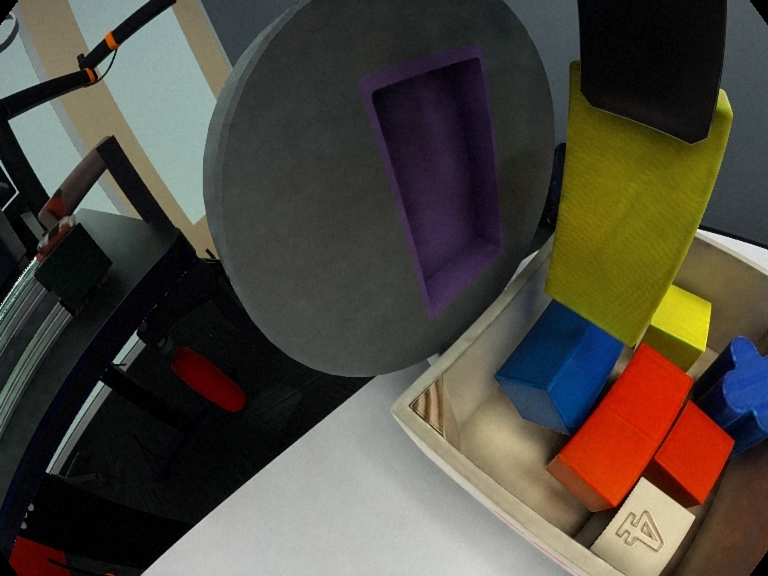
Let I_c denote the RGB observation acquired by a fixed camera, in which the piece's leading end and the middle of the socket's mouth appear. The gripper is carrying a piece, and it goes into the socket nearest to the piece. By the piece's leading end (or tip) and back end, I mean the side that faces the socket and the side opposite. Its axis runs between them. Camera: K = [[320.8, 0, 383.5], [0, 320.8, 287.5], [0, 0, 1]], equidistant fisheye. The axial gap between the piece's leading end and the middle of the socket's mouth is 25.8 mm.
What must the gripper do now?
Swing the piece's back end 3° toward the top of the picture, pivoting on its leading end. Twist it 3° anticlockwise, as seen from its back end. Move the piece 1.35 cm toward the bottom of the picture and 1.40 cm toward the viewer. Then guide it straight in.
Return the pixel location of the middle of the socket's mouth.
(456, 191)
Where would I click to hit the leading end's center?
(583, 176)
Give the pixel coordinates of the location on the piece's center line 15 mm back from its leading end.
(639, 201)
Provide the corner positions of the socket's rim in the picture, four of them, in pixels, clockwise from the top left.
(369, 91), (479, 56), (500, 250), (431, 311)
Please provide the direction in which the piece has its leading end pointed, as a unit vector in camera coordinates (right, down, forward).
[-0.61, -0.48, 0.63]
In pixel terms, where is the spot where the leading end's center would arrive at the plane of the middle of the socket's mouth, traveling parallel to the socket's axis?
(498, 152)
